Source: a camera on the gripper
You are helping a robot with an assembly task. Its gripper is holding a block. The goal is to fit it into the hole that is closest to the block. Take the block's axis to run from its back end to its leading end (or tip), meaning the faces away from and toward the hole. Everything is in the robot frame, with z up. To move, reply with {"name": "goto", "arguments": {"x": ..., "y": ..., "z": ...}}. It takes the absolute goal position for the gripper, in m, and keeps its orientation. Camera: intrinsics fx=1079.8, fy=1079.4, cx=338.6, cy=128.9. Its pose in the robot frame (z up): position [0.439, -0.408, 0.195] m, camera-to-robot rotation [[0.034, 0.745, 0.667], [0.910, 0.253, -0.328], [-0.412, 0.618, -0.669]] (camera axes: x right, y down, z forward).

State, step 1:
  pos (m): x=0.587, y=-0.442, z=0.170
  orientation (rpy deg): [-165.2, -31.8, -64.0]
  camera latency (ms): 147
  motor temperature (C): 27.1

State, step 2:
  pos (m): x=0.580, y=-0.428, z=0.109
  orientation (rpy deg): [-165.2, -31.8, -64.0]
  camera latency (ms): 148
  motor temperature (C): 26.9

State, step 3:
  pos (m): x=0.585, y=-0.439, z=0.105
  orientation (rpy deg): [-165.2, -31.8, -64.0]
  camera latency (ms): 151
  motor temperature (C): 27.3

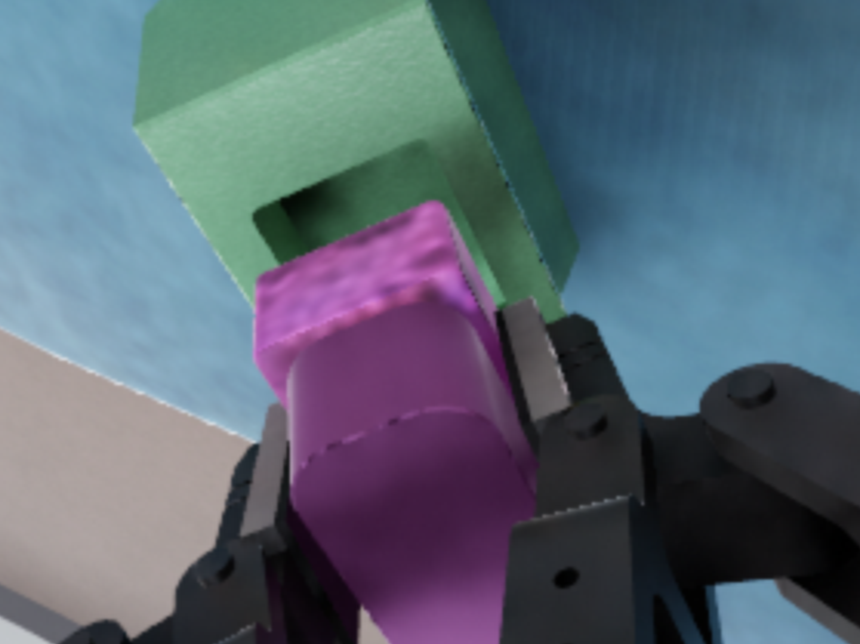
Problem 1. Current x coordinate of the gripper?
0.585 m

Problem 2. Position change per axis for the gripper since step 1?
x=-0.002, y=0.003, z=-0.065

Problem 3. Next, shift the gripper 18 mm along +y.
{"name": "goto", "arguments": {"x": 0.585, "y": -0.421, "z": 0.105}}

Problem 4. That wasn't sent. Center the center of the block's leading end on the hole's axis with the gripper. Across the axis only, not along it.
{"name": "goto", "arguments": {"x": 0.591, "y": -0.438, "z": 0.105}}
